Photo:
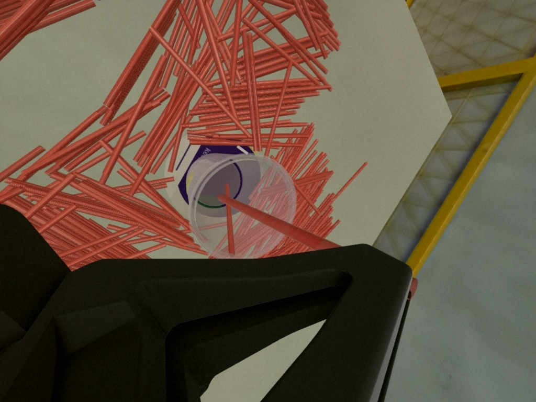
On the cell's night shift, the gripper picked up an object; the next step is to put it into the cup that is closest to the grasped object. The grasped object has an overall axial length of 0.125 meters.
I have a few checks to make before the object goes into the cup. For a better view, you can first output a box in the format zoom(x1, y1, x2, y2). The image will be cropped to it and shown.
zoom(60, 30, 370, 340)
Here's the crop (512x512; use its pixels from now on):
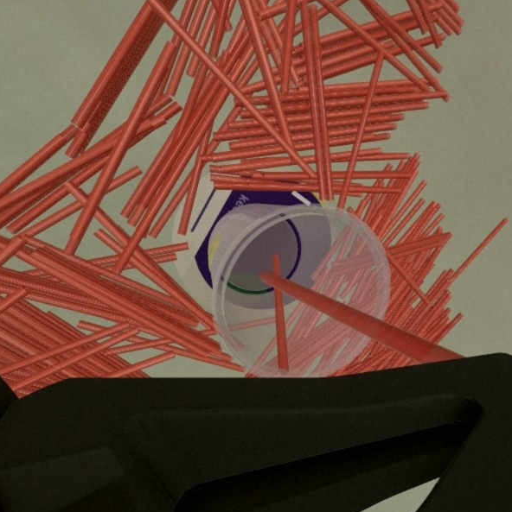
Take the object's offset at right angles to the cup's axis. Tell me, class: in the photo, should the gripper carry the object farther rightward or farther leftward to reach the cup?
It should carry it farther rightward.
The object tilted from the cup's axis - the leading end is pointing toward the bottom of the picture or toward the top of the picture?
down
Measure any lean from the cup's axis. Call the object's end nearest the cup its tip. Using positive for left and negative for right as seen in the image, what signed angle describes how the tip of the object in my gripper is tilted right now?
8.9°
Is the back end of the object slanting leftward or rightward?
It slants rightward.
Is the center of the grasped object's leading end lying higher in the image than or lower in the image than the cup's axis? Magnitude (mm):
higher, 16 mm
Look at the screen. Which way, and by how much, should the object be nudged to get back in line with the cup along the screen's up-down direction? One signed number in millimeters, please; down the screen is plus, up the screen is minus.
+16 mm
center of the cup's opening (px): (312, 299)
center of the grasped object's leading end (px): (265, 276)
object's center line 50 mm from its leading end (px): (323, 303)
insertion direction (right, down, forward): [-0.43, -0.27, 0.86]
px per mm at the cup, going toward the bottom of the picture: 1.9
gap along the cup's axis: 3 mm
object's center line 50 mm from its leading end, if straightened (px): (302, 316)
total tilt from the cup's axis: 9.4 degrees
